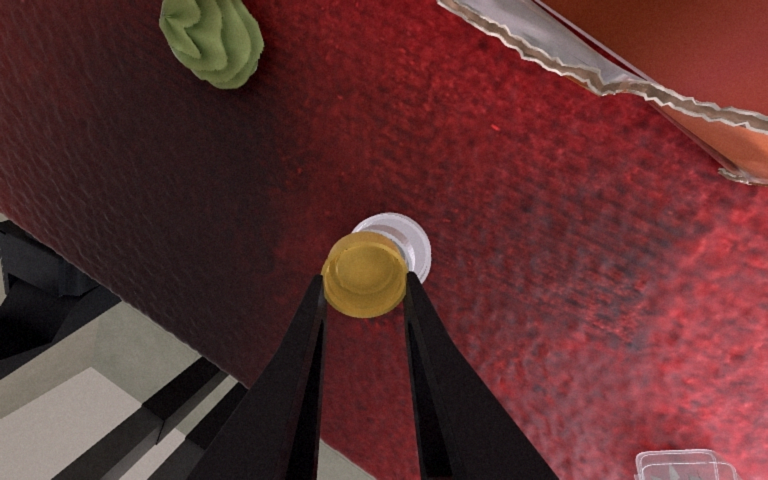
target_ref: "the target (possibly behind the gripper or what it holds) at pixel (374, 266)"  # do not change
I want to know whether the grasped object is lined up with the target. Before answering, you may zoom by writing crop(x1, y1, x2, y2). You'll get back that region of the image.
crop(300, 170, 470, 340)
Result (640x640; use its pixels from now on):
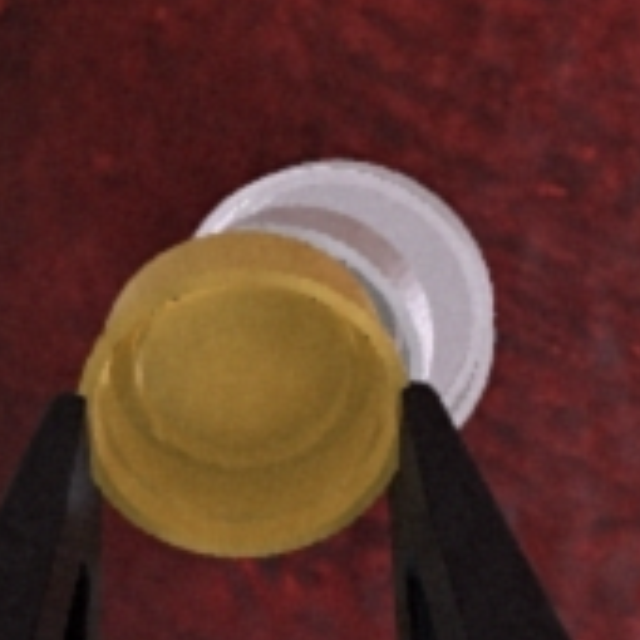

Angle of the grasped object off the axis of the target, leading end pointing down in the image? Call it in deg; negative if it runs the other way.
-6

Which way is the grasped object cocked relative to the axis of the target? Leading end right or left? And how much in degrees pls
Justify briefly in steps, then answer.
Leading end at [244, 357]
10 mm back along its center line: [245, 405]
If it were straight, that would be at [212, 394]
The difference has a component of 30.4 px right
At about 9.78 px/mm, that's 30.4 / 9.78 = 3.1 mm
Its rear end leans asin(3.1 / 10) = 18° that way, so its leading end points left
Final answer: Left, 18°

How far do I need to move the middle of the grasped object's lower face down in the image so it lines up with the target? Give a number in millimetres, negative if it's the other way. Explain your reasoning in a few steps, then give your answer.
Leading end at [244, 357], target at [279, 364]
Gap along the axis ≈ 13.6 mm
Pushed straight on, it lands at [279, 314]
Its miss has a component of 49.6 px up in the image
Scale that way ≈ 7.86 px/mm
Offset = 49.6 / 7.86 = 6.3 mm
Final answer: 6.3
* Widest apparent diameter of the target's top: 290 px
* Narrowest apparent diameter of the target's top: 258 px
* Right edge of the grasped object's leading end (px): [384, 349]
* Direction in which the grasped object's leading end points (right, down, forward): [-0.07, -0.39, 0.92]
